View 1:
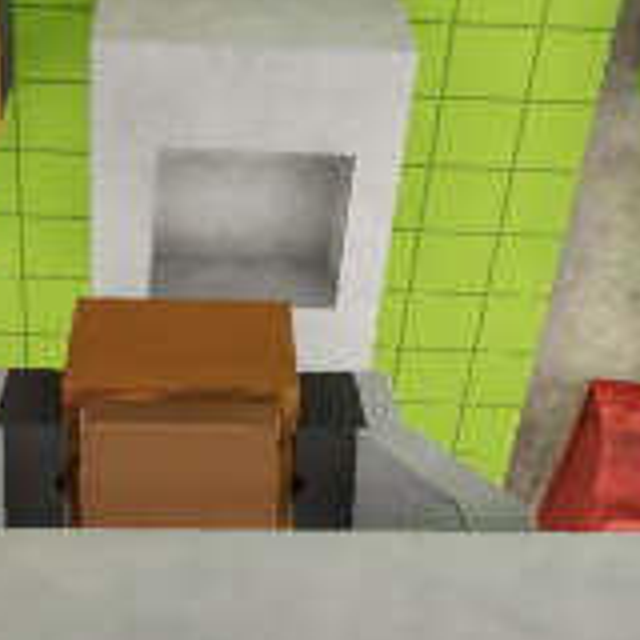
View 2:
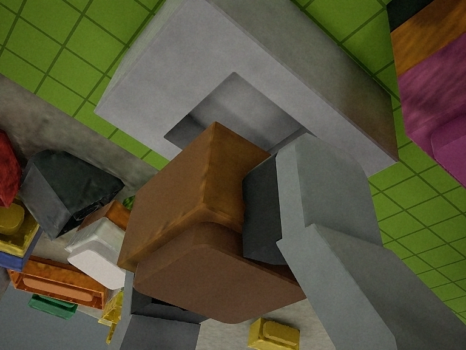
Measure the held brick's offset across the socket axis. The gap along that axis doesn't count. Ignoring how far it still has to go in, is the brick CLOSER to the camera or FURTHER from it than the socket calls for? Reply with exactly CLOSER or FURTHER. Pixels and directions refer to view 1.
FURTHER
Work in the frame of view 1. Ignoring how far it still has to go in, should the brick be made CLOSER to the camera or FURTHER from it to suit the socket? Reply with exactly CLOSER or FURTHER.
CLOSER
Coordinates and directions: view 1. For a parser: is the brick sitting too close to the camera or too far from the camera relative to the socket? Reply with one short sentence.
It is too far from the camera.
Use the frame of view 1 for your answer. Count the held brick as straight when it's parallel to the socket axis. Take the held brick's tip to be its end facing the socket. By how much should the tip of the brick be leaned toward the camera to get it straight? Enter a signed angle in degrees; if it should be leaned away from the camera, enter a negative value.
5°
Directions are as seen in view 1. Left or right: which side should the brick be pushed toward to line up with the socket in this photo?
right
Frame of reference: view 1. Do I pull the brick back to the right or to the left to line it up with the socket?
right
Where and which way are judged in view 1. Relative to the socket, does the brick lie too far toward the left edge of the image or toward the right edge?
It lies too far toward the left edge.
